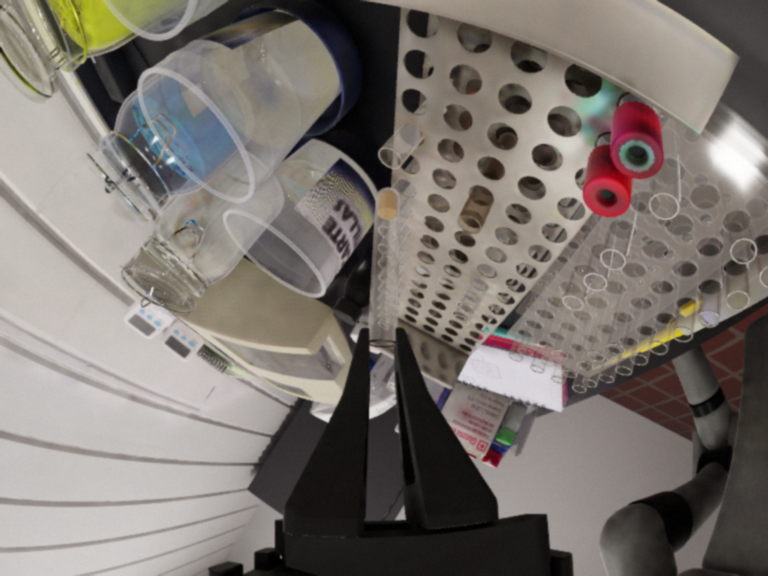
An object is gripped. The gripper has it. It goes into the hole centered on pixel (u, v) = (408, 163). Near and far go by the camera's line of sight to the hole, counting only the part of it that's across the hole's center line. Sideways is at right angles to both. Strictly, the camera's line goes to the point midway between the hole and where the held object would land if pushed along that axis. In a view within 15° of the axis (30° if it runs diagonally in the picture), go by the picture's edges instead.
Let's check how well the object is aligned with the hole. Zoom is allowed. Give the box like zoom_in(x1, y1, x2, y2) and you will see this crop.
zoom_in(290, 130, 430, 270)
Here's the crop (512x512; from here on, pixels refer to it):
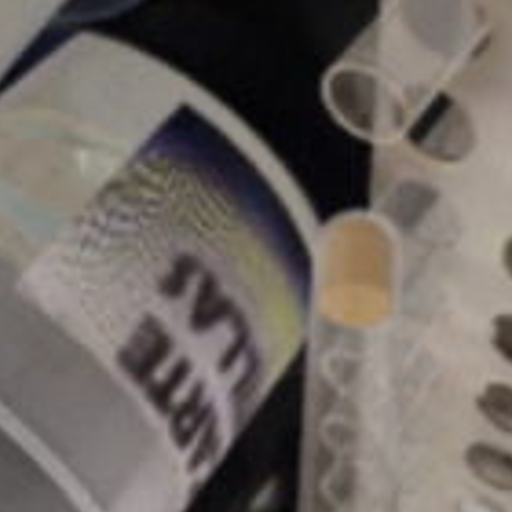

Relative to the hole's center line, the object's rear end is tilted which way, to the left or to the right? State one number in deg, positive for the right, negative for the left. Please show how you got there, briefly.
Leading end at [359, 219]
30 mm back along its center line: [351, 415]
If it were straight, that would be at [236, 378]
The difference has a component of 113.1 px to the right
At about 8.3 px/mm, that's 113.1 / 8.3 = 13.6 mm
Its rear end leans asin(13.6 / 30) = 27° that way, so its leading end points to the left
Answer: 27

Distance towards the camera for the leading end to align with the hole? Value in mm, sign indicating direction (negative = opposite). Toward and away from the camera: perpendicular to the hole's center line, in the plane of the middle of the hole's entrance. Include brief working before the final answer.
Leading end at [359, 219], hole at [432, 123]
Gap along the axis ≈ 15.3 mm
Pushed straight in, it lands at [413, 150]
Its miss has a component of 32.7 px further from the camera
Scale that way ≈ 4.75 px/mm
Offset = 32.7 / 4.75 = 6.9 mm
Answer: 6.9
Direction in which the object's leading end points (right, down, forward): [0.04, -0.92, 0.38]
